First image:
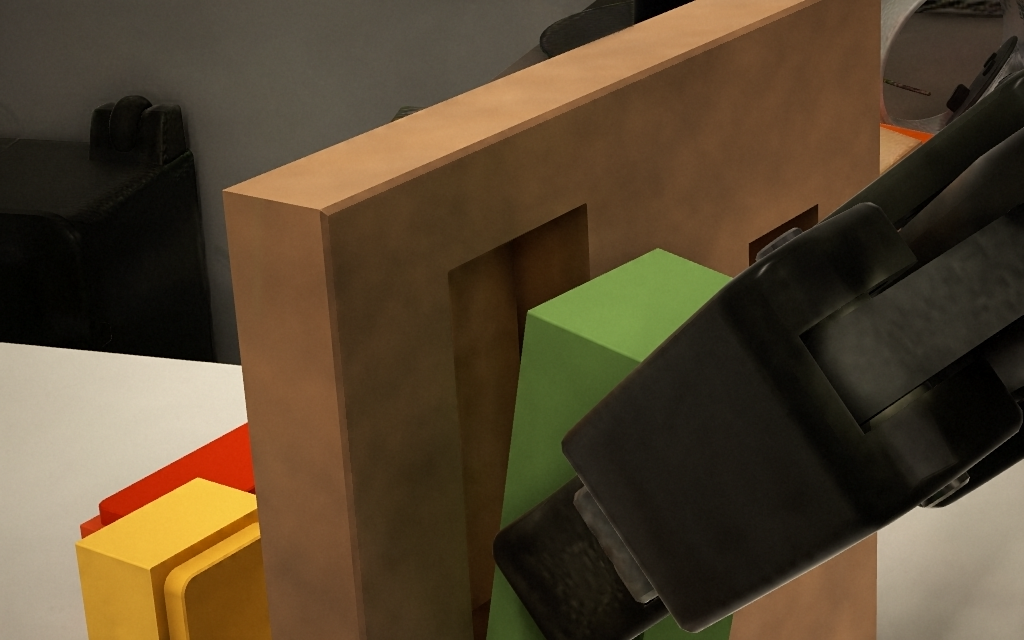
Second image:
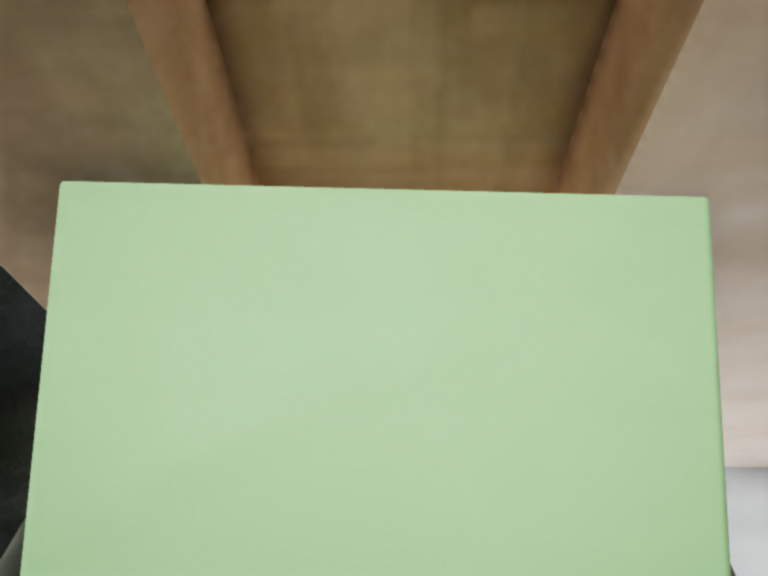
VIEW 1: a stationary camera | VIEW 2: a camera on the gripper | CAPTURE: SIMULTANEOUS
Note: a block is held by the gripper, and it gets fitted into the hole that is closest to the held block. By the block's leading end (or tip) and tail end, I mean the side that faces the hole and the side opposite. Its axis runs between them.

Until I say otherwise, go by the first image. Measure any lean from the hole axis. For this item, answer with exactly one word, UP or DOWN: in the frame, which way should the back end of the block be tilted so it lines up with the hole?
UP

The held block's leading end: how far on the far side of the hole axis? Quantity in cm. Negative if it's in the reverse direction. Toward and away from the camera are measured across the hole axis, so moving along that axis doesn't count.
-0.1

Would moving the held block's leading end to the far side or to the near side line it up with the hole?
far side

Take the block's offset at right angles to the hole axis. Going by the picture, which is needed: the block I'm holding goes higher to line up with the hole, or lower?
higher

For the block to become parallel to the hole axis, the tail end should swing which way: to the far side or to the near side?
near side

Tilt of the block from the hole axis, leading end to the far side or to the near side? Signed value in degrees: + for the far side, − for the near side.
-5

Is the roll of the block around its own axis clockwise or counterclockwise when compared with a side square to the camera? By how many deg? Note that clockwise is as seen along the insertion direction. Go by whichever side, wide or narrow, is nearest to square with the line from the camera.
counterclockwise, 34°

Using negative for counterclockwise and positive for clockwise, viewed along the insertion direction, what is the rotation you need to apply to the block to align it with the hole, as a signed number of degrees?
-2°

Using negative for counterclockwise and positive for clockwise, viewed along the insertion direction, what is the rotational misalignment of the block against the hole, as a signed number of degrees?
+2°
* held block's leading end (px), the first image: (567, 475)
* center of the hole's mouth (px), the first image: (532, 443)
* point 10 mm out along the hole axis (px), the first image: (587, 458)
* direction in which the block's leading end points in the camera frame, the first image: [-0.79, -0.35, 0.51]
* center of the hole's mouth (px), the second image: (408, 211)
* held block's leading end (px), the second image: (379, 310)
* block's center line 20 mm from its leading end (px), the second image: (373, 561)
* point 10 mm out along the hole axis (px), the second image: (408, 323)
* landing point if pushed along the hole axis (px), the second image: (380, 223)
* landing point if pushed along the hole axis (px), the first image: (523, 463)
